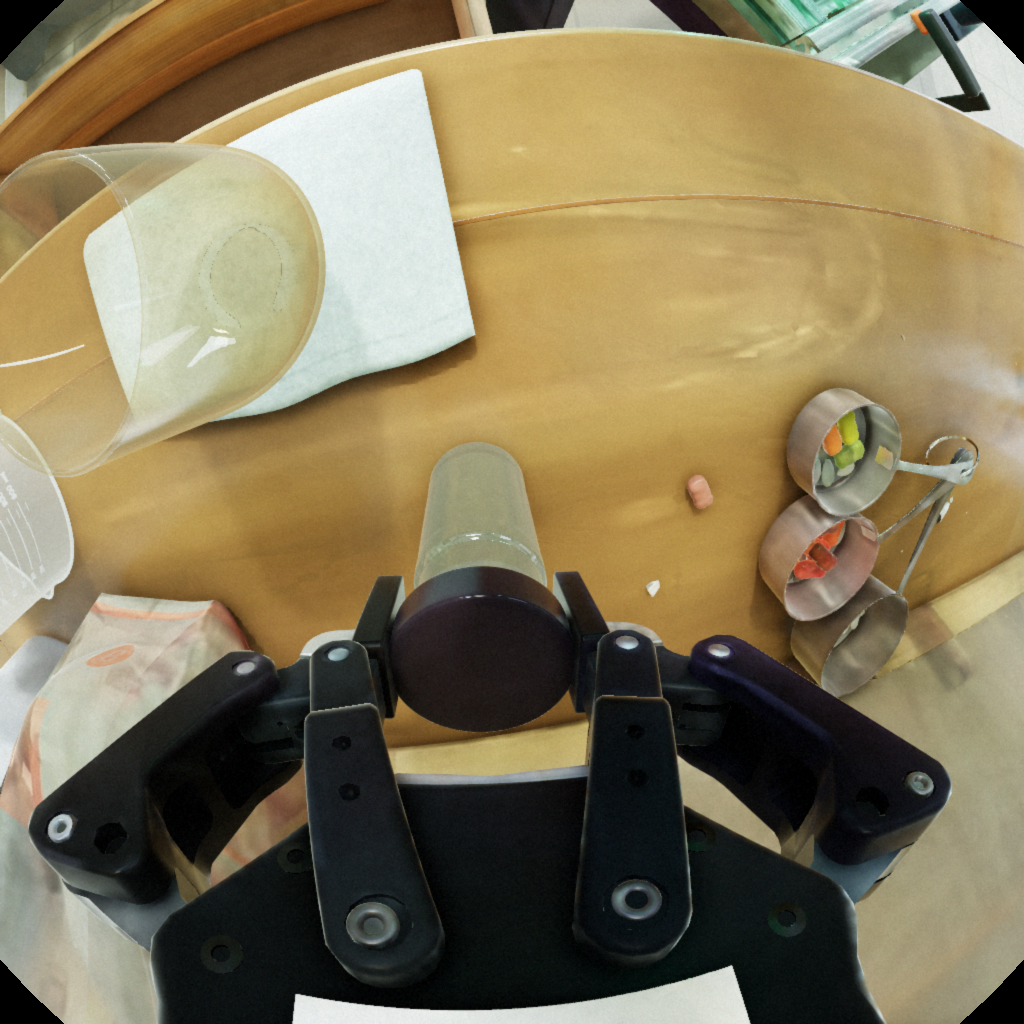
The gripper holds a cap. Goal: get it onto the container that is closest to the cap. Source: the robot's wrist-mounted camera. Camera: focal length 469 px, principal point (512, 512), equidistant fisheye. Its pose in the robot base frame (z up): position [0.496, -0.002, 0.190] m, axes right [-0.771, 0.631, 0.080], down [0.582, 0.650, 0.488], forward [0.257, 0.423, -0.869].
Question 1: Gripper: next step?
Tilt the cap's back end 5° to the far side, pivoting on its leading end. Move the cap 0.0080 m to the far side. Then push it straight on.
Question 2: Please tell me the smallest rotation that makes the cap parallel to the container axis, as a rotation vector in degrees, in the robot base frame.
[-4, 3, 0]
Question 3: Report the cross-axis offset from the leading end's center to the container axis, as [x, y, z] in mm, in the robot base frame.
[4.8, 6.4, 0.0]
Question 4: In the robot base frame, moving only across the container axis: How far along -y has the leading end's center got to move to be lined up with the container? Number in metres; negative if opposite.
-0.0064
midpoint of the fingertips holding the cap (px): (479, 602)
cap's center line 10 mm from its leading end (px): (482, 668)
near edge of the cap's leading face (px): (477, 565)
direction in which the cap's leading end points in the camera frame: [-0.08, -0.41, 0.91]
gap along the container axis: 0.0192 m
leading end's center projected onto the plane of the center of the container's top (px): (479, 592)
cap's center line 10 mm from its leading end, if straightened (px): (482, 670)
